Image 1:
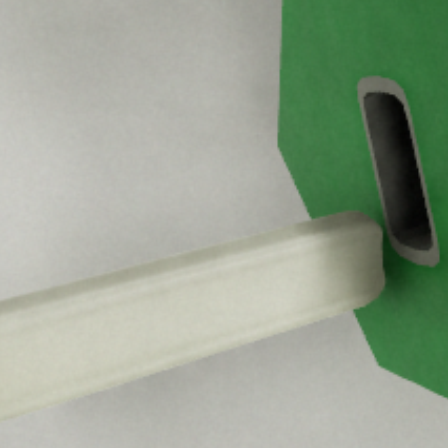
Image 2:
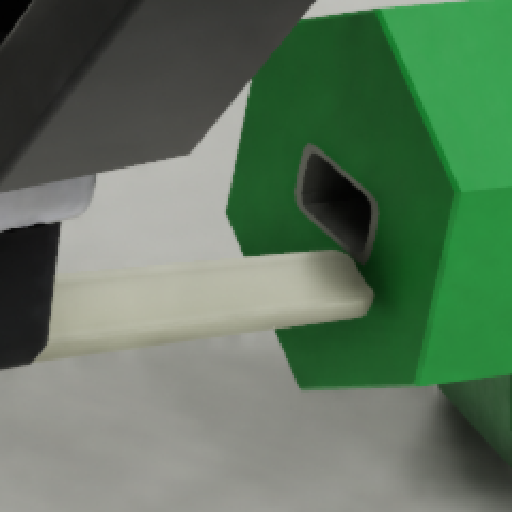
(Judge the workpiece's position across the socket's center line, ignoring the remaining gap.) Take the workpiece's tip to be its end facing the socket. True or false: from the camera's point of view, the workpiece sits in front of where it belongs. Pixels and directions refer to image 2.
True
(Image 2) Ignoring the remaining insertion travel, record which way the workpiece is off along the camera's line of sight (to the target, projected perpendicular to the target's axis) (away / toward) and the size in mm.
Toward, 4.6 mm
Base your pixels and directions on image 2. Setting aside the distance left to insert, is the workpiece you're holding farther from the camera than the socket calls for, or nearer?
Nearer
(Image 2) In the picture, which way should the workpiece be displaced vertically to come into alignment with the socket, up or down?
Up
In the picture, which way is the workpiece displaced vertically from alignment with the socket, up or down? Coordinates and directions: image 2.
Down
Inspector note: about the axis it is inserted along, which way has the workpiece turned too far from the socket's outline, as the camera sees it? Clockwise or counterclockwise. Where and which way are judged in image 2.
clockwise
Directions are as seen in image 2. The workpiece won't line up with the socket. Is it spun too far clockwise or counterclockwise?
It's spun 16° too far clockwise.
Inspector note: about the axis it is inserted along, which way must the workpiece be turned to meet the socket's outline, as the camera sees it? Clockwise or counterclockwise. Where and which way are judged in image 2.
counterclockwise
